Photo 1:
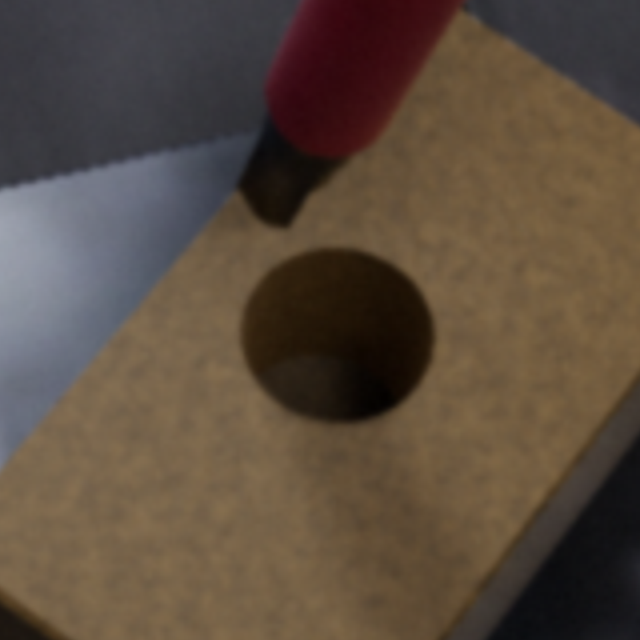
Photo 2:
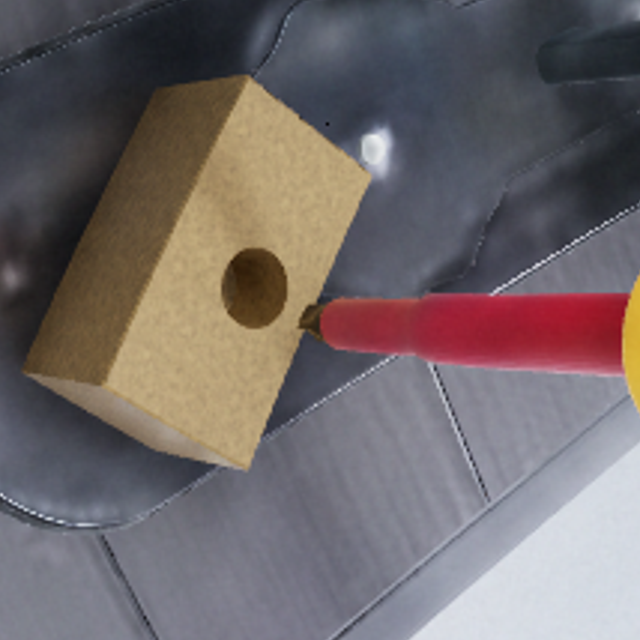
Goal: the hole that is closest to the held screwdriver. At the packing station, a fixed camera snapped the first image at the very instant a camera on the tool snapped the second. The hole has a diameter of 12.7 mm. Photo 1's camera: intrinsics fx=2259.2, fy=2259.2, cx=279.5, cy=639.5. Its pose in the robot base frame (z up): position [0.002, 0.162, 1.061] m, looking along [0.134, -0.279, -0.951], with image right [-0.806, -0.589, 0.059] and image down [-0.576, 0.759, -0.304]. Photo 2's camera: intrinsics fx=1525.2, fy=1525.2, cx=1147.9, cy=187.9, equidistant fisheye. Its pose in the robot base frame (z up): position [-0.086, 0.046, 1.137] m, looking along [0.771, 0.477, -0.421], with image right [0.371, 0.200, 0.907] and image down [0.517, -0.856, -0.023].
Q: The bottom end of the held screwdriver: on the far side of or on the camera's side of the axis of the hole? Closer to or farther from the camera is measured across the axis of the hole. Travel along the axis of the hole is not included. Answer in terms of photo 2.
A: Far side
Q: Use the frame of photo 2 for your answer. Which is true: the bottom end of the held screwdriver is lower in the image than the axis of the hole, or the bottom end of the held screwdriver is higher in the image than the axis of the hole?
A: Lower
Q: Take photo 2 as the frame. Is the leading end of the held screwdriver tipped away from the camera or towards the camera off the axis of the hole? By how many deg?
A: Away, 11°
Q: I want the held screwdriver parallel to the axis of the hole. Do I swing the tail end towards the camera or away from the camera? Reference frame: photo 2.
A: Away
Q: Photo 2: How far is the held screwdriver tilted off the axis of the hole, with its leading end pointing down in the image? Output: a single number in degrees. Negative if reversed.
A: 0
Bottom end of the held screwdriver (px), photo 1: x=265, y=215
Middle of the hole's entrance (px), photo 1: x=338, y=334
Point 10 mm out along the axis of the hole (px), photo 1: x=351, y=263
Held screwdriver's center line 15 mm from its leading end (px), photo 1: x=327, y=103
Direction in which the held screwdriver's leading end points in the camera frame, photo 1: [-0.24, 0.26, 0.94]
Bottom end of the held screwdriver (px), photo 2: x=301, y=322
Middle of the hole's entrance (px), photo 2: x=255, y=288
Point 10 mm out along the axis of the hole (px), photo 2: x=288, y=289
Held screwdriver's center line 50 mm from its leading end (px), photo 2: x=447, y=331
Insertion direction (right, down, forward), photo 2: [-0.91, 0.02, 0.42]
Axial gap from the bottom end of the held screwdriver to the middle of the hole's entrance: 5.0 mm
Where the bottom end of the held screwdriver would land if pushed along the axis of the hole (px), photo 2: x=285, y=320
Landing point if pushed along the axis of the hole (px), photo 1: x=261, y=252
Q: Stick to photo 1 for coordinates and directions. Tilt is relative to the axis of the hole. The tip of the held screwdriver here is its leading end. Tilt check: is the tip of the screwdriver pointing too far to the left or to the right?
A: left
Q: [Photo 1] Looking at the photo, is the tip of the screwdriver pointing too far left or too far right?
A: It's pointing too far left.
